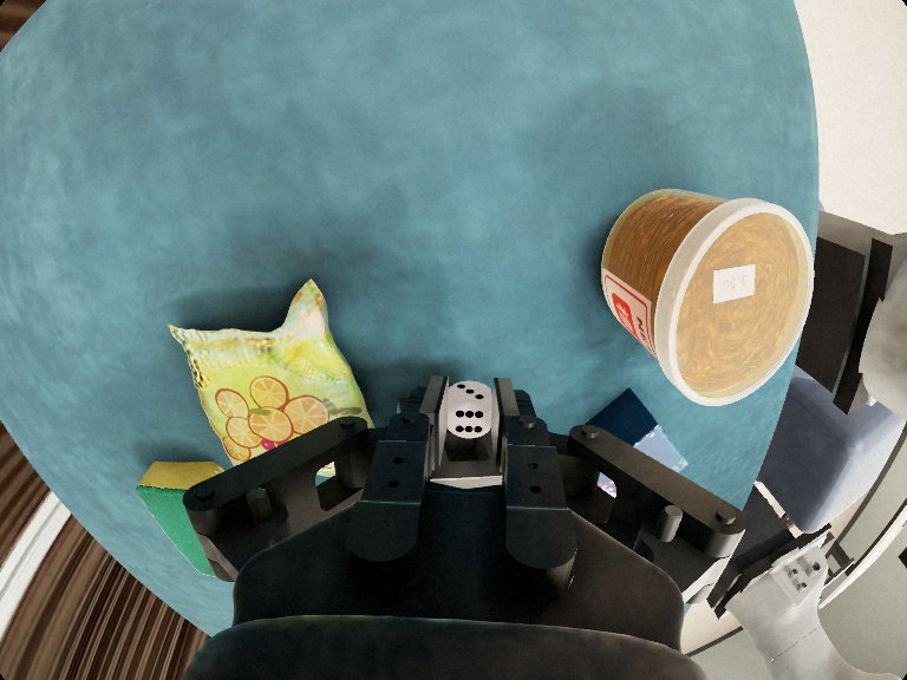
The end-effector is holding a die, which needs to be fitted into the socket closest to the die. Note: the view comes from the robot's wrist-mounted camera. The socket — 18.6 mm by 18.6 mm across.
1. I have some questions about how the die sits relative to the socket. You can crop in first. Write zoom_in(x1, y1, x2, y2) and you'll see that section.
zoom_in(390, 360, 510, 480)
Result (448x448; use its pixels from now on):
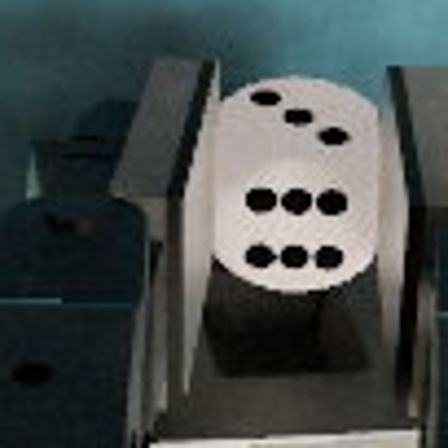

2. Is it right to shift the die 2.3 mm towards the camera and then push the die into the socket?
Not yet. Swing the die's rear end 8 degrees right, pivoting on its leading end. Turn it 14 degrees counterclockwise, as seen from its rear end. Then make that move, and push it straight in.
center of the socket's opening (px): (278, 321)
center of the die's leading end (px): (293, 245)
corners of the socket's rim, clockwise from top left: (188, 272), (333, 269), (374, 371), (217, 378)
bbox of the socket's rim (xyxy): [188, 269, 374, 378]
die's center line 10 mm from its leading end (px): (296, 175)
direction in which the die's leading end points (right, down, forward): [-0.01, 0.91, 0.42]
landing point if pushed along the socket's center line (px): (279, 309)
